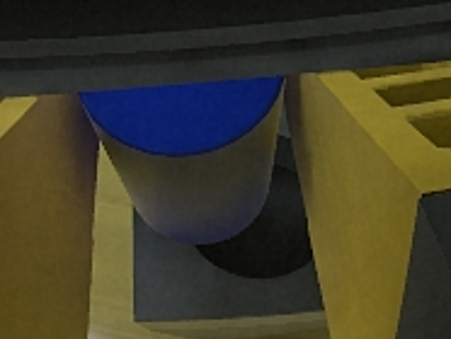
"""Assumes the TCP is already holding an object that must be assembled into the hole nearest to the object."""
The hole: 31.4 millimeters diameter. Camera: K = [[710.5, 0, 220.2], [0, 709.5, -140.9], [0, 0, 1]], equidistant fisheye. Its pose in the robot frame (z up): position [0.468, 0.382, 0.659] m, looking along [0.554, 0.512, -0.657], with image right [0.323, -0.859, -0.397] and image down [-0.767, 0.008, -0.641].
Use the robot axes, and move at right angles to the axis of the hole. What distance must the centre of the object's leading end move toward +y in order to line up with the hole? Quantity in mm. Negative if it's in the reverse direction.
-12.4
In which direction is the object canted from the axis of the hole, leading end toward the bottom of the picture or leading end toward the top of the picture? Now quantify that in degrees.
0 degrees
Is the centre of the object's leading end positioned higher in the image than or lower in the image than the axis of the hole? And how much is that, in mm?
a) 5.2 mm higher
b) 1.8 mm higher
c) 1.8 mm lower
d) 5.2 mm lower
a
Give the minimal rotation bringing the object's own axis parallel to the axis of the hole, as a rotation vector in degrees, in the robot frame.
[0, 0, 0]
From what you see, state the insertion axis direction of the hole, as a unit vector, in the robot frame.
[-0.09, 0.37, -0.93]
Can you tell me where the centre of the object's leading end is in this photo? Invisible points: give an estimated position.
(199, 178)
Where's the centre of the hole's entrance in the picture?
(260, 203)
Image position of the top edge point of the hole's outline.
(258, 132)
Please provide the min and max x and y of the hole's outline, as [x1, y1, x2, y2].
[182, 132, 338, 278]
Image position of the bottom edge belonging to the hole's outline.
(262, 279)
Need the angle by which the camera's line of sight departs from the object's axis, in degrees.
17
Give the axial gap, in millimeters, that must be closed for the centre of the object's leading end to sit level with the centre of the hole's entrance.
Can't tell exactly from nearly end-on: roughly 0 to 10 mm. A look from the side would help.
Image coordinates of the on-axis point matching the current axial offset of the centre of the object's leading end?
(260, 201)
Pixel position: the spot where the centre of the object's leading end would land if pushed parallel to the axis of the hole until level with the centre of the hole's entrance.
(199, 180)
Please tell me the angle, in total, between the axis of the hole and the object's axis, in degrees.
0
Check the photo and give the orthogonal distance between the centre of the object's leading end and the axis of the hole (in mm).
13.3
